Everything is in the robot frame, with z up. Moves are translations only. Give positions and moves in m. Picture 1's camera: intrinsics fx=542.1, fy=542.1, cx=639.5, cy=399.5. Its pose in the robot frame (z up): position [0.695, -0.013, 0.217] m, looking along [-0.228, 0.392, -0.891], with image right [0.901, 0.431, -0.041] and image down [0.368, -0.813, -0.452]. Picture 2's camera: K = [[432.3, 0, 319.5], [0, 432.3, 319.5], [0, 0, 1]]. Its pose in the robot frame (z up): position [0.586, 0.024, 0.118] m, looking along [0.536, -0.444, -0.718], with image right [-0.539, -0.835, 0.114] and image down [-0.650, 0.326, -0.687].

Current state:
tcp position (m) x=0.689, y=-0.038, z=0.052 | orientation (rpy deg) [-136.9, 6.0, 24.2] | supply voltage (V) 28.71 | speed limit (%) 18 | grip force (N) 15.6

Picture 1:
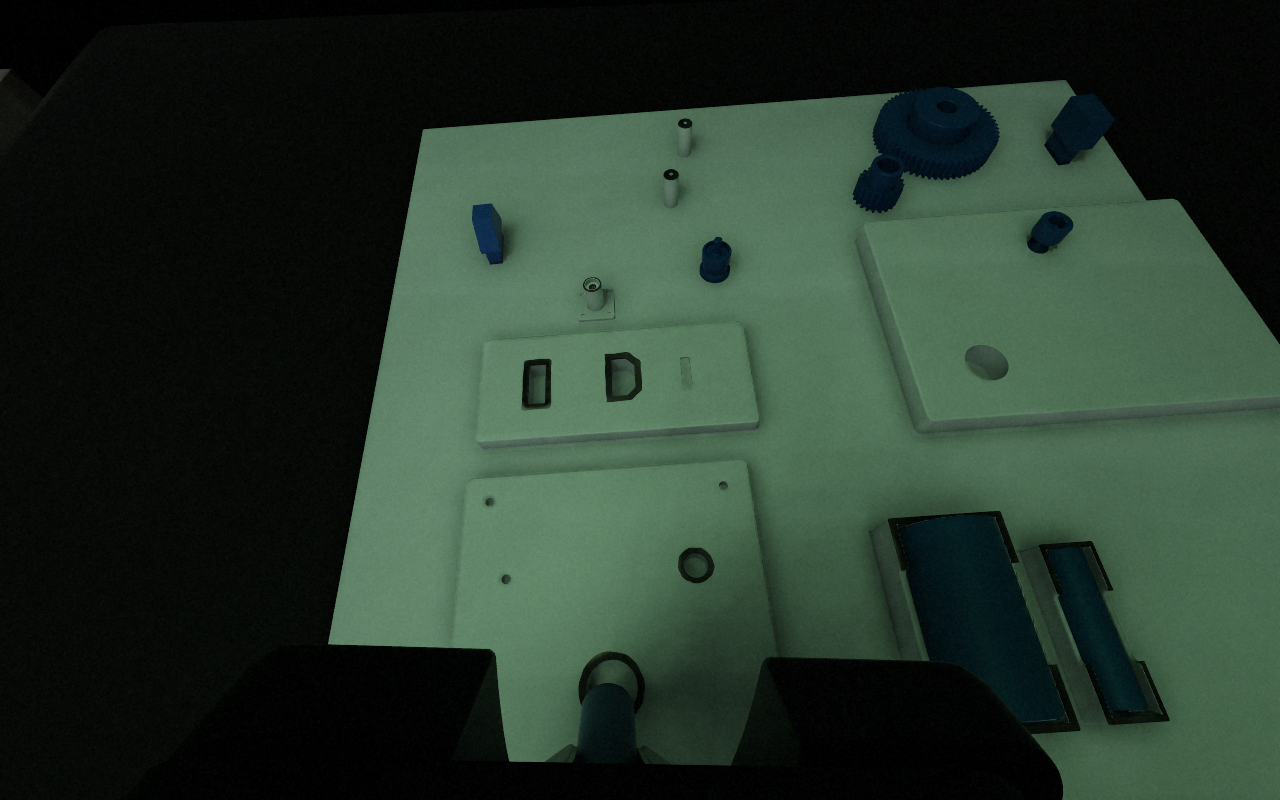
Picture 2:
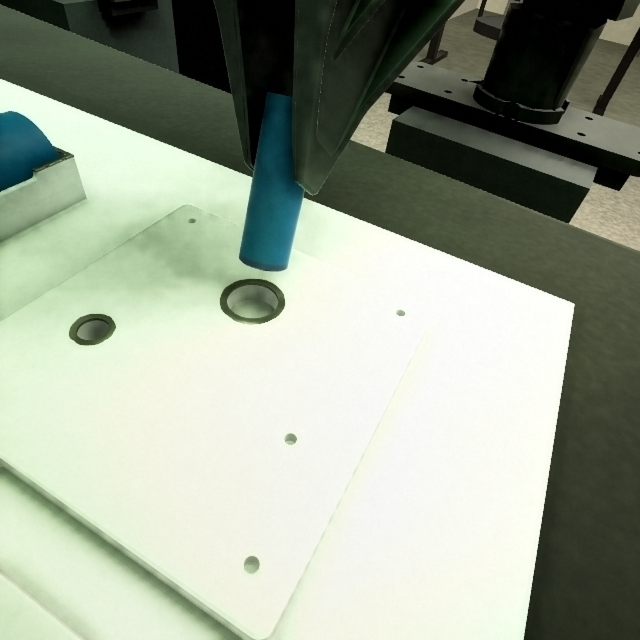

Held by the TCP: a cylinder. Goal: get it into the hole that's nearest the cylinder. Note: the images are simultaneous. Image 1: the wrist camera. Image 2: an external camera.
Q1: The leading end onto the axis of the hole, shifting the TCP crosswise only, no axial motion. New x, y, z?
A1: x=0.687, y=-0.033, z=0.052

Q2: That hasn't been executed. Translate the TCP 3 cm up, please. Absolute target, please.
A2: x=0.689, y=-0.038, z=0.082
